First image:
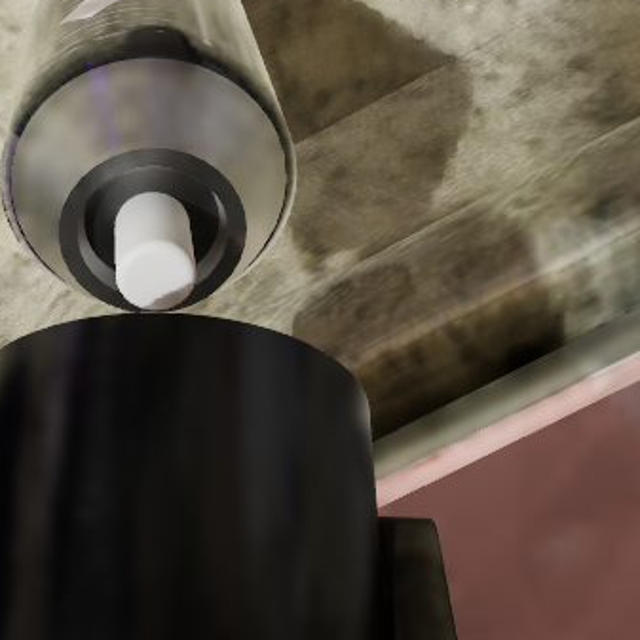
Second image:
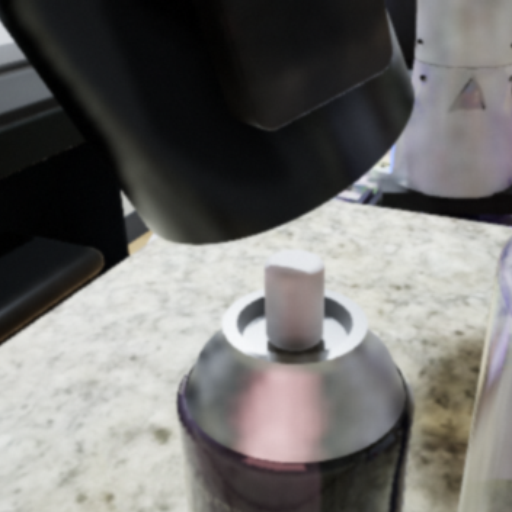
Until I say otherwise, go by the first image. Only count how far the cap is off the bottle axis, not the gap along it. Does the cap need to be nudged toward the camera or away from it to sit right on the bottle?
Toward it
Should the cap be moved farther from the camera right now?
No
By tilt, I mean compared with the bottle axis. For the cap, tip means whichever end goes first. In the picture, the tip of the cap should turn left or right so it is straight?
left
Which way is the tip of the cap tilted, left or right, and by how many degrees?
Right, 6 degrees
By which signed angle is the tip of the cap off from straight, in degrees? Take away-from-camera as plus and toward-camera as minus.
-25°
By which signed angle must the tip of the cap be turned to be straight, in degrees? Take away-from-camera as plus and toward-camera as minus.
+25°
